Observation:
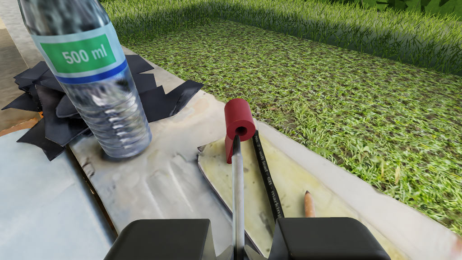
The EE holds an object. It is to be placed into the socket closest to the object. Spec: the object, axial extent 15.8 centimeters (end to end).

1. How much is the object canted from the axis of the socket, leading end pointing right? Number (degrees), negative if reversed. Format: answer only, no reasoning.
7.6
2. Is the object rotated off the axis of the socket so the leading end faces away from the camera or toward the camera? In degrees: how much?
Toward, 15.1 degrees
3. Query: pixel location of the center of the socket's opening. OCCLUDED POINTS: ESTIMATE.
x=241, y=131
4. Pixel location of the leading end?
x=236, y=135
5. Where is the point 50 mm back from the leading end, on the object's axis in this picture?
x=237, y=187
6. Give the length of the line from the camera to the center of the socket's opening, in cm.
19.9 cm
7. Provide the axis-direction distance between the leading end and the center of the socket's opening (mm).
5.1 mm
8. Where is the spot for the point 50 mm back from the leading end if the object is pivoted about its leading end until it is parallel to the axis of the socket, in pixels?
x=243, y=178
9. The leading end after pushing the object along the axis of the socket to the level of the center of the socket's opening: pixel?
x=236, y=131
